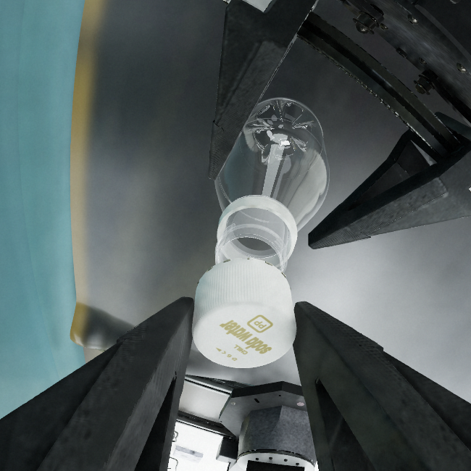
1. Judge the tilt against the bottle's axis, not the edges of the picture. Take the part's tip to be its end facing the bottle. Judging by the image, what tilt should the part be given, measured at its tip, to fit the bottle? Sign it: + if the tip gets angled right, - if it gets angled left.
10.7°
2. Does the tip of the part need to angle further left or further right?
Further right
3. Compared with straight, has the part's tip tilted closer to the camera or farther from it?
Farther from the camera.
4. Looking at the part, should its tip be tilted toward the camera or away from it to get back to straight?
toward
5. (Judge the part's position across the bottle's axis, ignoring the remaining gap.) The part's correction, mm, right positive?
-0.7 mm
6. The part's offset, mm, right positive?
0.7 mm
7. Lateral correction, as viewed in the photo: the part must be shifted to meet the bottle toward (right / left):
Left
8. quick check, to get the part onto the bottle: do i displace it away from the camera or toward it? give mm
toward the camera, 2.3 mm
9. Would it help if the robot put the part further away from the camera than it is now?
No
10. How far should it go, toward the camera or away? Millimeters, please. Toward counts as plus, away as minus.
+2.3 mm
